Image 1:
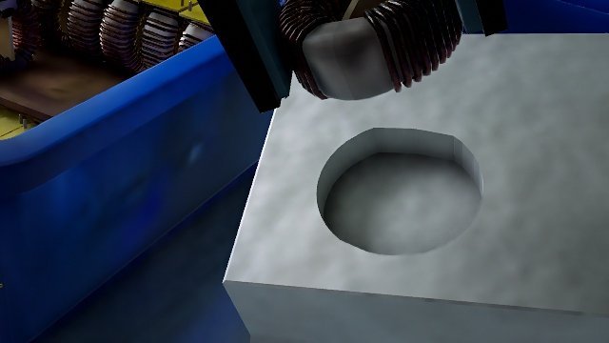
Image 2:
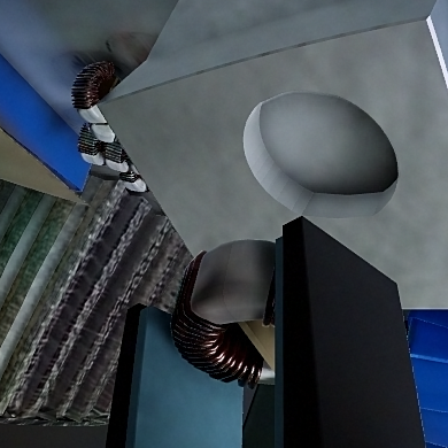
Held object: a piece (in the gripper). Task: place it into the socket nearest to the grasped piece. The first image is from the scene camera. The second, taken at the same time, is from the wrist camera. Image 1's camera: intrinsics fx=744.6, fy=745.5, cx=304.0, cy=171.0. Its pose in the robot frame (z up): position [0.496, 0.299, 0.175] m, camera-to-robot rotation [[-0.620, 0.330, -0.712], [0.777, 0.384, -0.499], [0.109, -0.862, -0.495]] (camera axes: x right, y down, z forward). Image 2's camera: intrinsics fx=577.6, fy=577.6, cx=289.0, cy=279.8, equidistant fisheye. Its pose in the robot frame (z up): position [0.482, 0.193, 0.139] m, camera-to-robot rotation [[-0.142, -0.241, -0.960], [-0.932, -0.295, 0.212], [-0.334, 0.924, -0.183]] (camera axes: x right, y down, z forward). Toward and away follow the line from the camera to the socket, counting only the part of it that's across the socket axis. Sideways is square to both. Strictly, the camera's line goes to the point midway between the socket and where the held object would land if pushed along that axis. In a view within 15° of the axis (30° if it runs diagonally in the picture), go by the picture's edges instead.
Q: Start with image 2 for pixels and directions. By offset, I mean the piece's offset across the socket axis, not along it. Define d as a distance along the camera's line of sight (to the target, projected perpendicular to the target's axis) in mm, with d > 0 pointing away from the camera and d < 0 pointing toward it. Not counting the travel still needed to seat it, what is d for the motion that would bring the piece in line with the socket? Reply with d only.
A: -3
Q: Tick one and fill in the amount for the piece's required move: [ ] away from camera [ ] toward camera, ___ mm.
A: Toward camera, 3 mm
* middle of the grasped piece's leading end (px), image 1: [381, 56]
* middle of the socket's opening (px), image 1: [398, 185]
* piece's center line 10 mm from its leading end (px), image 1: [366, 16]
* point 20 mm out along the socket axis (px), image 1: [390, 133]
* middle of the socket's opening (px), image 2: [318, 161]
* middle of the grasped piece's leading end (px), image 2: [269, 286]
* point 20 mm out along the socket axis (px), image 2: [289, 210]
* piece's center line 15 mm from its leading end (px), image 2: [260, 346]
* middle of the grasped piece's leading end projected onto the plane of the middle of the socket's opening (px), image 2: [327, 177]
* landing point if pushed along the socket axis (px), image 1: [398, 168]
